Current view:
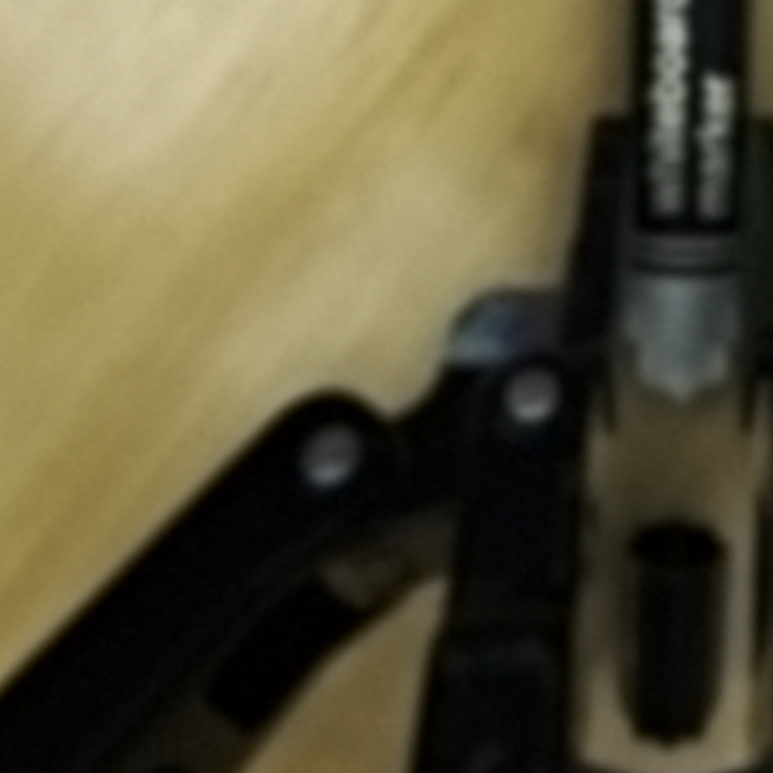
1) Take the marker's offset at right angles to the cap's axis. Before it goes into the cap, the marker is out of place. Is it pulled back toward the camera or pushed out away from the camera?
Pulled back

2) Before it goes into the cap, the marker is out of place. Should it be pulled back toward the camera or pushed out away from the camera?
Pushed out

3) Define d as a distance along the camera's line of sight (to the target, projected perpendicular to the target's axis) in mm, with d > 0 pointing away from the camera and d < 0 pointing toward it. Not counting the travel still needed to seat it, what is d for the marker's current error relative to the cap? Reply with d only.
-2
